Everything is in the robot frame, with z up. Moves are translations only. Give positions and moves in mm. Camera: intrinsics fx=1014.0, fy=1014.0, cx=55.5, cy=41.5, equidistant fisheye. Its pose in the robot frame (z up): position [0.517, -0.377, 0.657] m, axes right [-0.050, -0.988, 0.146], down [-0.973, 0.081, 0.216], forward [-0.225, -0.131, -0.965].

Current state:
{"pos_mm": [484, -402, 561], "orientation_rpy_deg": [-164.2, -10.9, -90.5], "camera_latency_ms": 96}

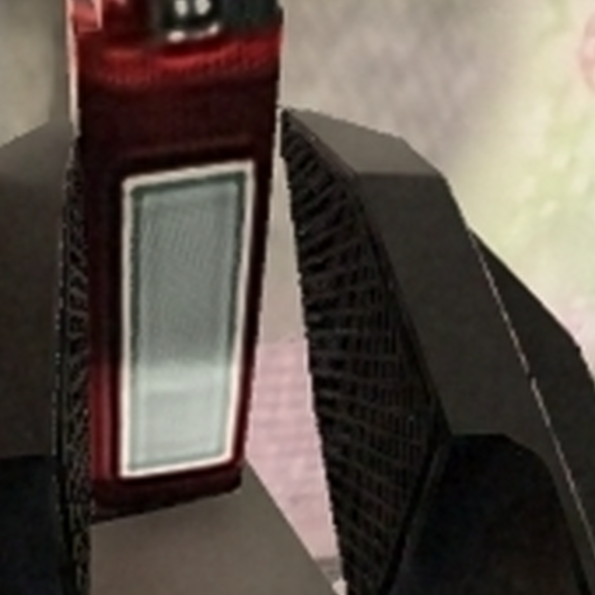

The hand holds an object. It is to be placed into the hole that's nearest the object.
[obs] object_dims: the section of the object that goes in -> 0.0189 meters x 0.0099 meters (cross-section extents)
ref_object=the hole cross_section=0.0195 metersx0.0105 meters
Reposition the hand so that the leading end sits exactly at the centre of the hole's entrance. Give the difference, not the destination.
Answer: [-1, 3, -1]
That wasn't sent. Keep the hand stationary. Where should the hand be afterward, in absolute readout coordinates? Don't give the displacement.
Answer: [484, -402, 561]
